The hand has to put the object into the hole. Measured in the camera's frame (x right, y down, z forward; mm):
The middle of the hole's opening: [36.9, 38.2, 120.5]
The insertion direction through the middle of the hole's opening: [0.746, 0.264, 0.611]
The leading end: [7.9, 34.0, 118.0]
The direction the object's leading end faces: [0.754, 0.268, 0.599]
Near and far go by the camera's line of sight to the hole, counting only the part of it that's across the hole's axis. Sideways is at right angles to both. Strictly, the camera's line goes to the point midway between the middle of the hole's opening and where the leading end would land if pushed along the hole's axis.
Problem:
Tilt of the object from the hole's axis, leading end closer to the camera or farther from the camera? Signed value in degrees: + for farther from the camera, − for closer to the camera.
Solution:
-1
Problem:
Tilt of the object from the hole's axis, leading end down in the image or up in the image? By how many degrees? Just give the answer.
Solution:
0 deg
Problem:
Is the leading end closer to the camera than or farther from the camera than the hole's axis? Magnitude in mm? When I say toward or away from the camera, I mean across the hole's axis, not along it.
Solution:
17 mm farther
